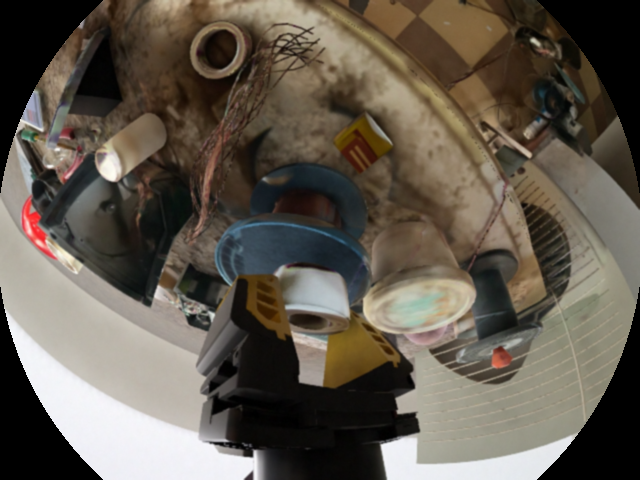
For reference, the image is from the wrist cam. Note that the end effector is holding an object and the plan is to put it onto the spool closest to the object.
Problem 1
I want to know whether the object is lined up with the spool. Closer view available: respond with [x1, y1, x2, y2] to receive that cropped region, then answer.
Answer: [190, 0, 570, 380]
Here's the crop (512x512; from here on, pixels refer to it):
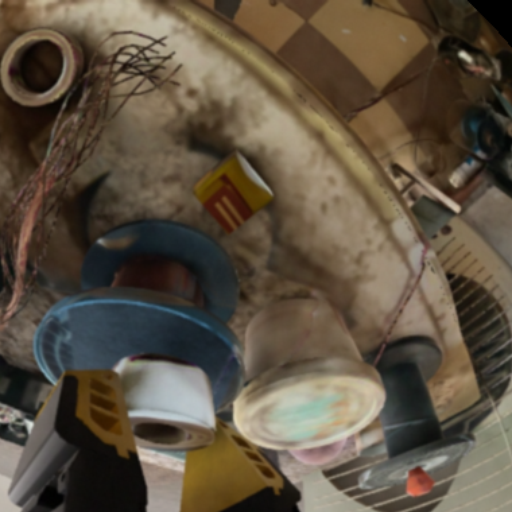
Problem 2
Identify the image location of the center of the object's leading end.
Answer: (160, 383)
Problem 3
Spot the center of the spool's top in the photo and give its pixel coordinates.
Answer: (136, 376)
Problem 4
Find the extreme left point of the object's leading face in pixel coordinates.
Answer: (111, 373)
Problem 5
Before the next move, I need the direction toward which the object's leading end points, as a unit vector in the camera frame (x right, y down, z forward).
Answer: [0.11, -0.73, 0.68]
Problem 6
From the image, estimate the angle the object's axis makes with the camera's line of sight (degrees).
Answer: 59.1
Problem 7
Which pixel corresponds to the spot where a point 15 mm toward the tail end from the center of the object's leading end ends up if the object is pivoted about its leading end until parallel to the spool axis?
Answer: (156, 408)
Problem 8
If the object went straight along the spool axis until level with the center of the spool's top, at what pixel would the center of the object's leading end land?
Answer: (164, 360)
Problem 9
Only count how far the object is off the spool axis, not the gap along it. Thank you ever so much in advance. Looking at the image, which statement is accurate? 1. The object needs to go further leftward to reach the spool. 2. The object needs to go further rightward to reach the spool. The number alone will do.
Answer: 1
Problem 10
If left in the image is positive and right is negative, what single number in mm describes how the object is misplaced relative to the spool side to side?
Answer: -14.1 mm
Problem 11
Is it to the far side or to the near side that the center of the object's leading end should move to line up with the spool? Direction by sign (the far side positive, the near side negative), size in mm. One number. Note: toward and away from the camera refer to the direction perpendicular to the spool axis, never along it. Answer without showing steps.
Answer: 21.8
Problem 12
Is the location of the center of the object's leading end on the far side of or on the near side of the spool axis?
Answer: near side
